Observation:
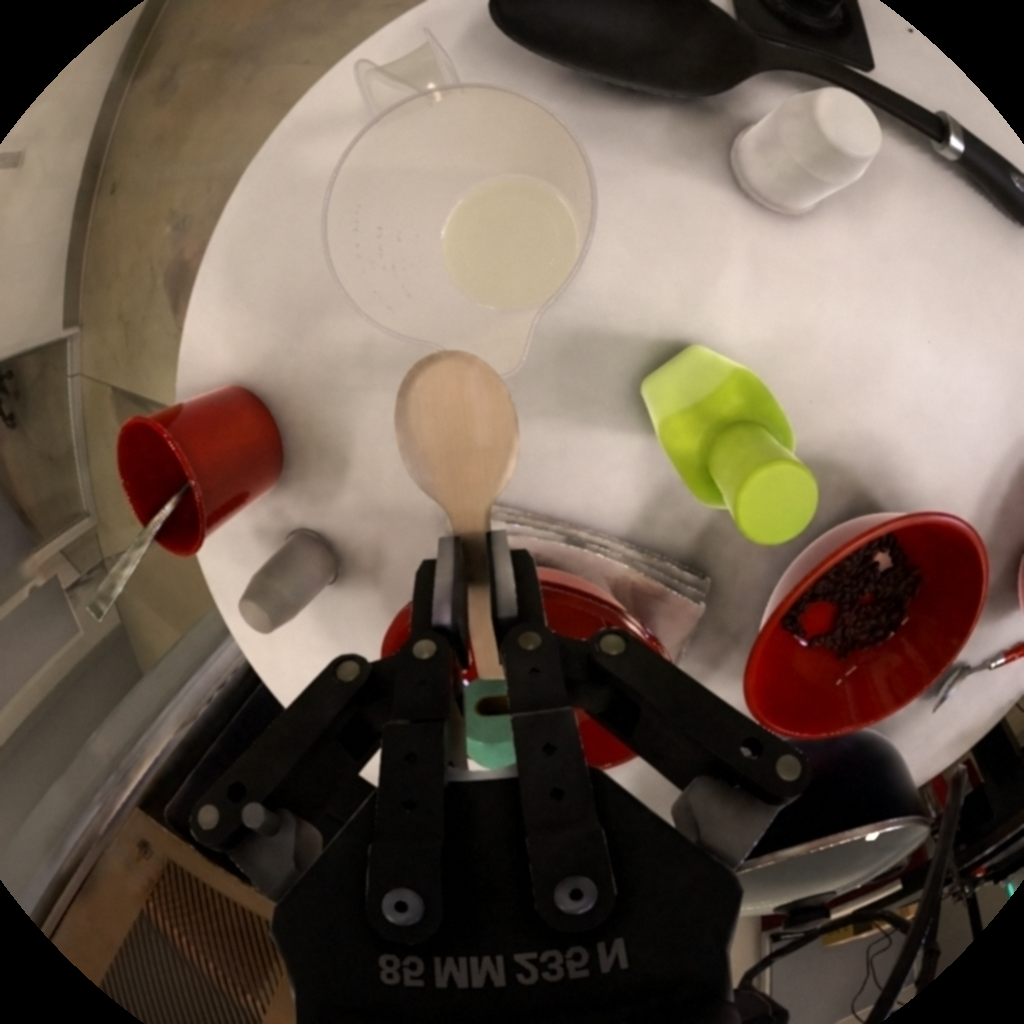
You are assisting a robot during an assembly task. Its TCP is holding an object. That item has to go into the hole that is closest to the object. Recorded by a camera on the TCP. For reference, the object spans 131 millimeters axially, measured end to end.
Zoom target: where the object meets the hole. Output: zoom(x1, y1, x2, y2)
zoom(400, 570, 580, 750)
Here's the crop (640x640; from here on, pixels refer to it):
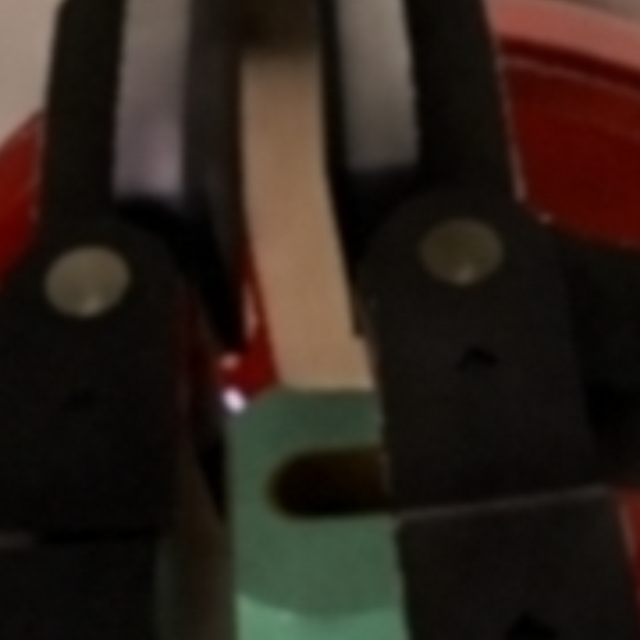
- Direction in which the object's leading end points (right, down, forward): [0.06, 0.83, 0.55]
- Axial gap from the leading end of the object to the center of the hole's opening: 21.8 mm
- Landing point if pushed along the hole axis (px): [367, 488]
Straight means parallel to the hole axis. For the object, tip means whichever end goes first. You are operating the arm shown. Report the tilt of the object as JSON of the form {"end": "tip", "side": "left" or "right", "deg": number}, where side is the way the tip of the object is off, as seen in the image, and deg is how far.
{"end": "tip", "side": "left", "deg": 4}
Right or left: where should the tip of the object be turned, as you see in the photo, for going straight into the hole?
right
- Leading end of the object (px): [334, 377]
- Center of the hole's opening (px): [345, 482]
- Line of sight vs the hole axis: 40 deg
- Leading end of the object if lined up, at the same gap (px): [312, 371]
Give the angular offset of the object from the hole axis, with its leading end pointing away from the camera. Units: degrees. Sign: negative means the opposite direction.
+9
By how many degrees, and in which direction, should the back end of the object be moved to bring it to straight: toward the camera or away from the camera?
9°, away from the camera
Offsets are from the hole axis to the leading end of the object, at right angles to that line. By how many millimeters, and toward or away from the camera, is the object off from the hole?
1.9 mm toward the camera.
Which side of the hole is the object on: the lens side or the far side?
the lens side
